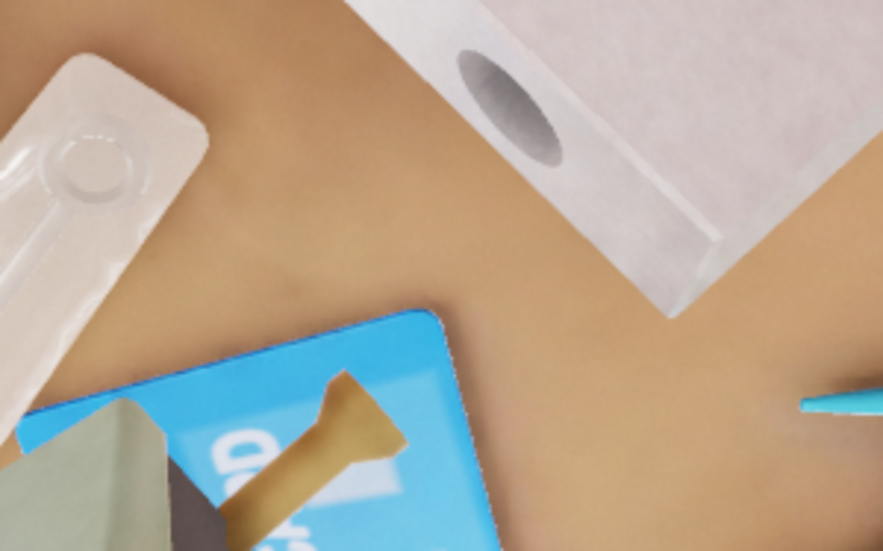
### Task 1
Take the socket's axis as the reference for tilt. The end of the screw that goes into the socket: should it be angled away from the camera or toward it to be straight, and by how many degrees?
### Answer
Away from the camera, 3.4°
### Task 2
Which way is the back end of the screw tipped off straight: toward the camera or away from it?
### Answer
The back end is tipped away from the camera.
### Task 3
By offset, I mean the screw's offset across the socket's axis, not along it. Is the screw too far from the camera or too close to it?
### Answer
Too far from the camera, by 11.7 mm.
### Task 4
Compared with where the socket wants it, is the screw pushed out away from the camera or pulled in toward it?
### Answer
Pushed out
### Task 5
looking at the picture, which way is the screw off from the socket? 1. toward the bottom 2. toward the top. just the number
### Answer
1
